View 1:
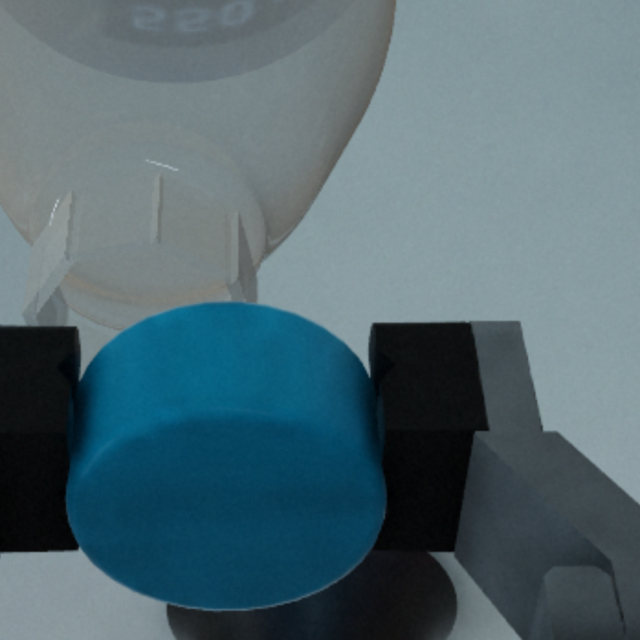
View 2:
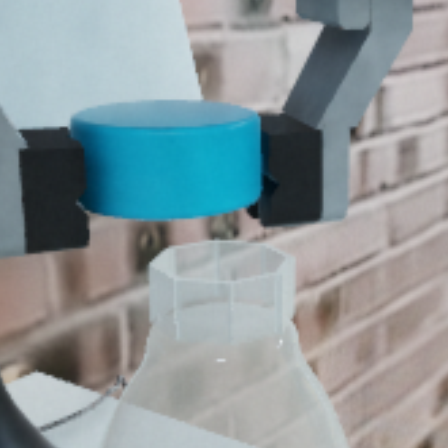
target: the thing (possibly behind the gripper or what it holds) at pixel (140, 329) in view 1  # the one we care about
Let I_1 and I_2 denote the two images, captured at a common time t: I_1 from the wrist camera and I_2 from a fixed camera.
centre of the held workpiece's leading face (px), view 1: [224, 407]
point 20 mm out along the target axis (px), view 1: [130, 465]
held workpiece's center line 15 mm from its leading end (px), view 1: [225, 520]
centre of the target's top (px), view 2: [222, 260]
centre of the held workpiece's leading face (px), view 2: [170, 198]
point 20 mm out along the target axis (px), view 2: [222, 151]
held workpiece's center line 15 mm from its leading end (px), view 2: [166, 112]
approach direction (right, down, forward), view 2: [-0.05, 0.96, 0.27]
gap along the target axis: 12 mm
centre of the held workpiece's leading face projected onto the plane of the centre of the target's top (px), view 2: [171, 265]
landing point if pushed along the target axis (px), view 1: [226, 327]
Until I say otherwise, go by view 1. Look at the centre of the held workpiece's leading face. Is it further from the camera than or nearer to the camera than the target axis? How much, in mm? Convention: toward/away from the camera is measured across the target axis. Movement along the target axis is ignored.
nearer, 1 mm
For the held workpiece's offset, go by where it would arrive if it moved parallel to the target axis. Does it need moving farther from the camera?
Yes.
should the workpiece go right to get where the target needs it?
no
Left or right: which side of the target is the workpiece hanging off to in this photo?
right
